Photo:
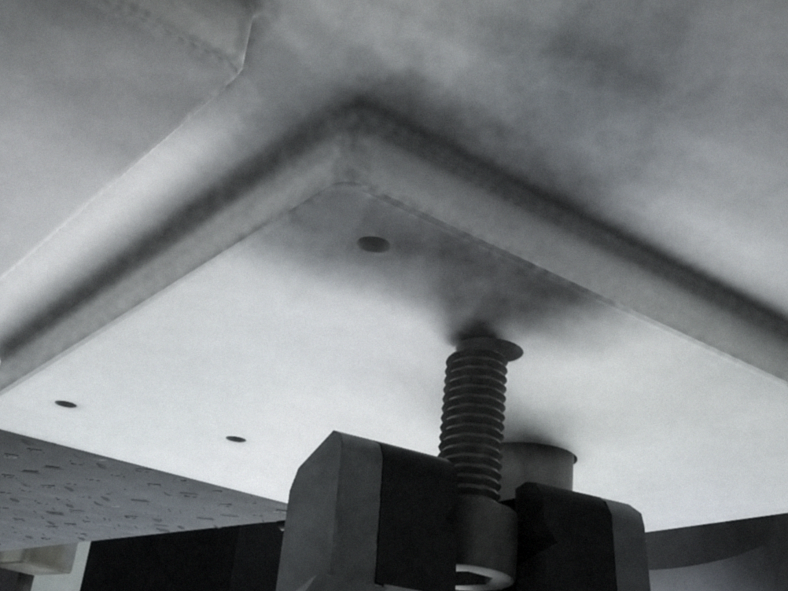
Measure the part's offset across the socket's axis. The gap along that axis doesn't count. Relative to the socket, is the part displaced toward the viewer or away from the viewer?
Toward the viewer

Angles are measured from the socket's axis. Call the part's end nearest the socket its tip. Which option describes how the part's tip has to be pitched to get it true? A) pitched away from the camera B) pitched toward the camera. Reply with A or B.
B

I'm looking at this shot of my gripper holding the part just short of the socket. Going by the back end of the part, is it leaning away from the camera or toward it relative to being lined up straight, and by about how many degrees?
Toward the camera, 4°

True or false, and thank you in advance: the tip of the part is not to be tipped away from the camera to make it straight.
True

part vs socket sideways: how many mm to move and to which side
1.5 mm, right
